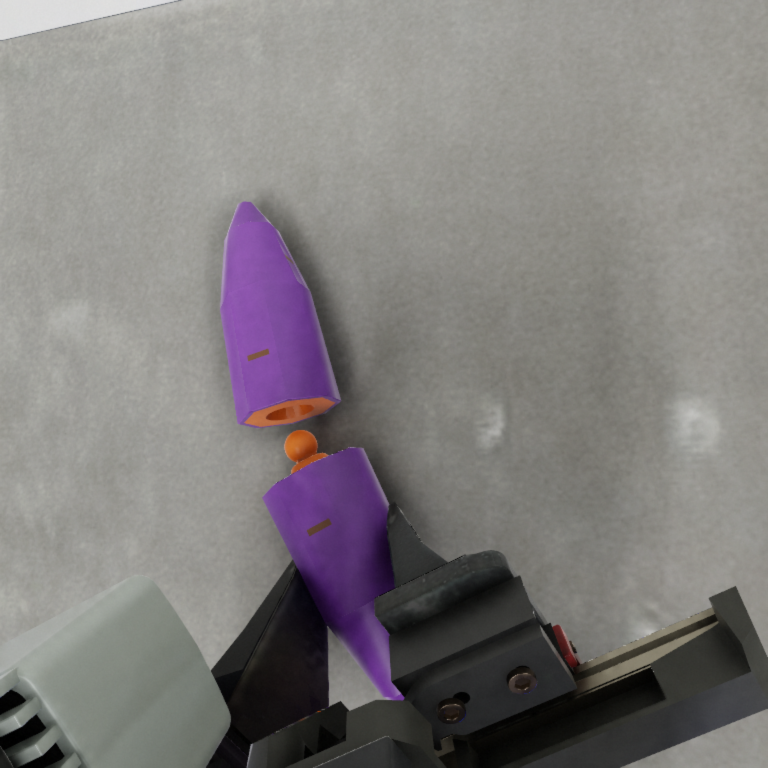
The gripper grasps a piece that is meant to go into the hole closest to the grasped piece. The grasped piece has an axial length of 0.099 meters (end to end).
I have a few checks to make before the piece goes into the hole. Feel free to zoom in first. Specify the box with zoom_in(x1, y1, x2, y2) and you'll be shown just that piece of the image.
zoom_in(210, 390, 410, 590)
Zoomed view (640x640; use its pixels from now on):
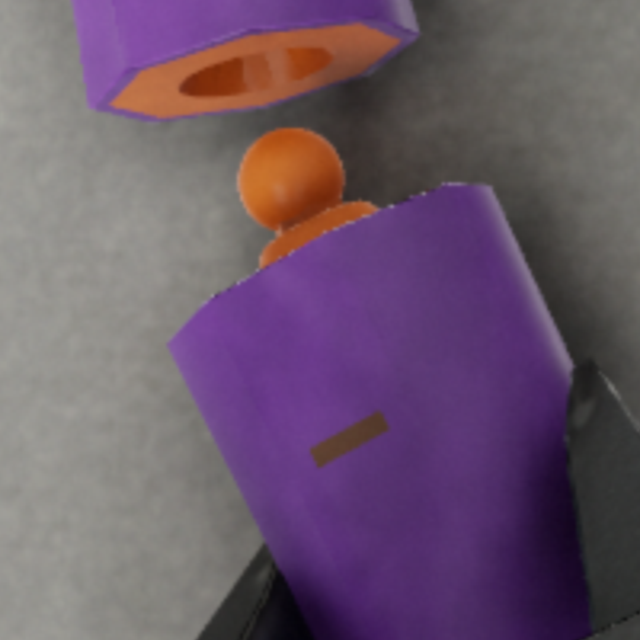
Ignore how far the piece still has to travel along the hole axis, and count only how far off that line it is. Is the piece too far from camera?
No
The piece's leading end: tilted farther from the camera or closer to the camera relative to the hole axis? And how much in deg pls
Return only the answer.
farther, 2 deg
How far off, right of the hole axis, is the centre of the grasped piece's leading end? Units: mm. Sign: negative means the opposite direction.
-0.2
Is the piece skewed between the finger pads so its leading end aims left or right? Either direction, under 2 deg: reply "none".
none
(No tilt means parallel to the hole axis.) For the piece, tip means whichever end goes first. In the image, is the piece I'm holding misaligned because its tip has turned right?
No
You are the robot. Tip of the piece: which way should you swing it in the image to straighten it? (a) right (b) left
a
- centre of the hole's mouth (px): (256, 71)
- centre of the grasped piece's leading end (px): (269, 134)
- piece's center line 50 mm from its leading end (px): (483, 577)
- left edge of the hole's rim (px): (180, 88)
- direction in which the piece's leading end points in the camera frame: [-0.46, -0.86, 0.22]
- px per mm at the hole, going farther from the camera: 2.1
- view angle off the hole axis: 77 deg
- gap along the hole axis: 8.6 mm
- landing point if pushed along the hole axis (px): (251, 56)
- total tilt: 13 deg
